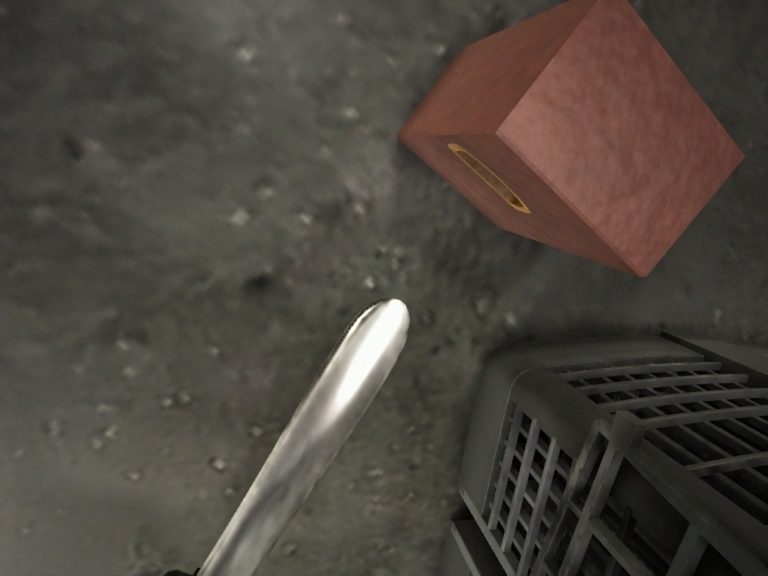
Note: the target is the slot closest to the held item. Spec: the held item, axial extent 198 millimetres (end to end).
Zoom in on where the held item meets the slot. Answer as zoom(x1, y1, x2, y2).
zoom(200, 40, 600, 440)
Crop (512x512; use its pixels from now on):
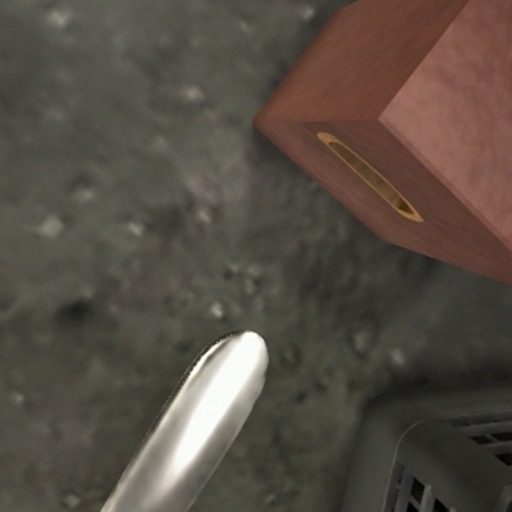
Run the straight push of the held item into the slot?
Not yet. Tilt the held item's back end 5 degrees left and 11 degrees away from the camera, pivoting on its leading end. Then push it straight in.
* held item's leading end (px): (256, 334)
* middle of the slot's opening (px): (373, 178)
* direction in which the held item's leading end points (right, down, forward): [0.54, -0.83, 0.13]
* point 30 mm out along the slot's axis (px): (252, 333)
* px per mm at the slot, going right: 6.6
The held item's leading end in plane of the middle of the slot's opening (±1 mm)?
no
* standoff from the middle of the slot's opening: 29.7 mm
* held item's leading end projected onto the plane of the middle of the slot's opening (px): (377, 179)
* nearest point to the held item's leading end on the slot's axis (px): (253, 331)
